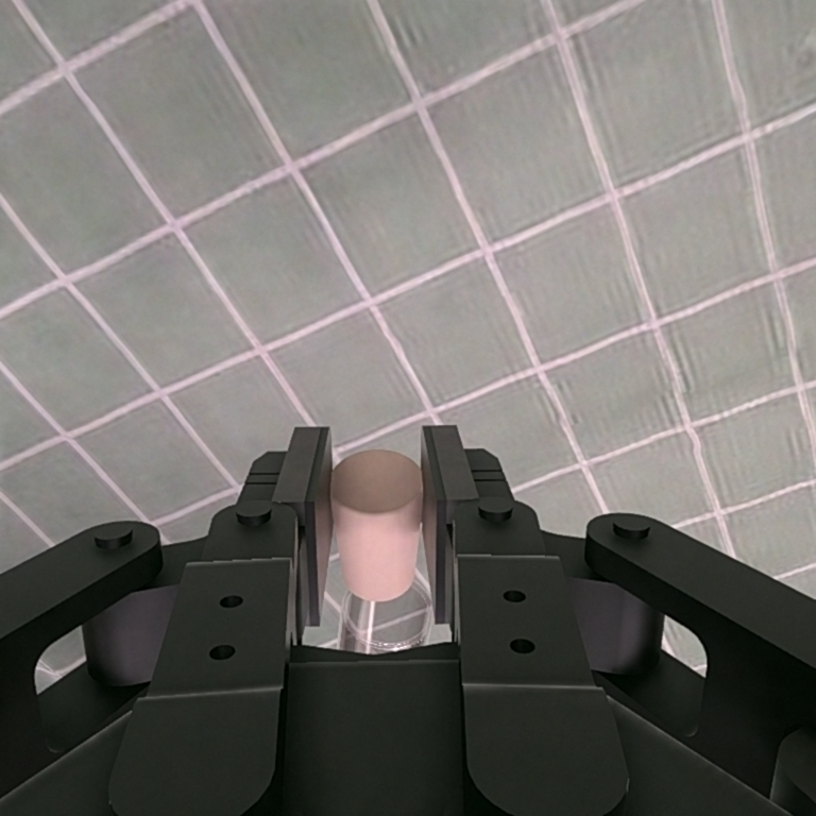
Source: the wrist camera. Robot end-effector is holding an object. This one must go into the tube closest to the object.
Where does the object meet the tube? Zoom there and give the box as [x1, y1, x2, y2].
[260, 450, 520, 710]
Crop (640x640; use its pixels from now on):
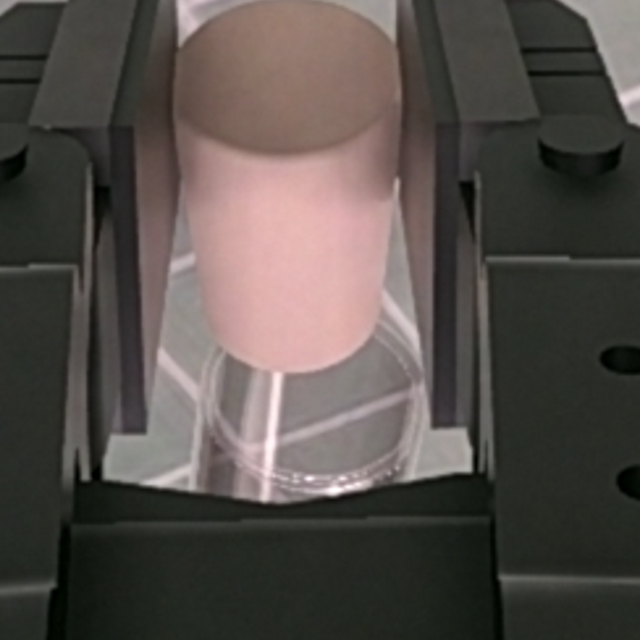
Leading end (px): (292, 305)
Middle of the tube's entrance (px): (315, 387)
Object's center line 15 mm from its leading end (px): (289, 186)
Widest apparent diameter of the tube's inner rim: 203 px
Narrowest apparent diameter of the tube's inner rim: 161 px
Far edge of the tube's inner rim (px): (327, 309)
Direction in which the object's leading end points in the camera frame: [-0.01, 0.78, 0.62]
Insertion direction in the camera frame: [-0.12, 0.79, 0.60]
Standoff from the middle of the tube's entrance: 1.2 mm
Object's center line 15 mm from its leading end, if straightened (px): (310, 184)
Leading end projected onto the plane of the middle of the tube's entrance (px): (291, 314)
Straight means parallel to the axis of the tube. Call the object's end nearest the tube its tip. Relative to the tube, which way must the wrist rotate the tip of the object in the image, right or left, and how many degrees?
Left, 7 degrees
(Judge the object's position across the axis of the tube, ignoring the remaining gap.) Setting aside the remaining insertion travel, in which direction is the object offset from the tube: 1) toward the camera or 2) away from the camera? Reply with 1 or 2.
2
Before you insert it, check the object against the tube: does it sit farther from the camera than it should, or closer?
Farther
